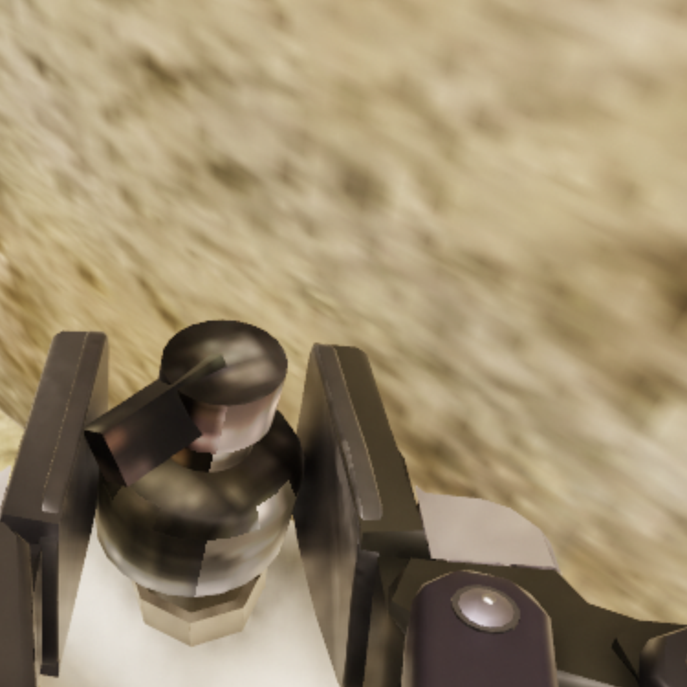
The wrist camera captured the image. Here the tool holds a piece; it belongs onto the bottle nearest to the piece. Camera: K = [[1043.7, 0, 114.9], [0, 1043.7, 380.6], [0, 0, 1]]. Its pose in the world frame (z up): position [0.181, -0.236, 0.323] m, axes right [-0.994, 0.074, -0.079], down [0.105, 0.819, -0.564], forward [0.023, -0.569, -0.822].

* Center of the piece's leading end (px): x=191, y=519
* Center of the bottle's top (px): x=195, y=555
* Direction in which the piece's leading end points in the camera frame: [-0.07, 0.68, 0.73]
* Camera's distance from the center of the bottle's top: 14.9 cm
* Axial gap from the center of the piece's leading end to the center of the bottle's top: 11.1 mm
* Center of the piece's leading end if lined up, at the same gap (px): x=194, y=519
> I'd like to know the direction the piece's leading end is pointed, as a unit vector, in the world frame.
[0.16, 0.14, -0.98]
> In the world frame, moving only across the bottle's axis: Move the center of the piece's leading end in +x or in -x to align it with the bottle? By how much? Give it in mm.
-x, 0.4 mm
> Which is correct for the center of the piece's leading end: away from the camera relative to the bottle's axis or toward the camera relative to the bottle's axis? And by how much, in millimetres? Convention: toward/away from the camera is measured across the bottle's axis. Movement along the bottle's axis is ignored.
0.0 mm
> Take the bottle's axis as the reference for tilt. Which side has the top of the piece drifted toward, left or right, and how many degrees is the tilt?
Right, 8.3°
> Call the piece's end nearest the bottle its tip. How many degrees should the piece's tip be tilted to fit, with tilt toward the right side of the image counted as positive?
8.3°
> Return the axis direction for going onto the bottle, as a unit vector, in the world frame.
[0.00, 0.00, -1.00]
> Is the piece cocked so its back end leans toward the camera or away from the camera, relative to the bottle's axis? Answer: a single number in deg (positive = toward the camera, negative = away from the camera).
-8.8
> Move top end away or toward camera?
toward
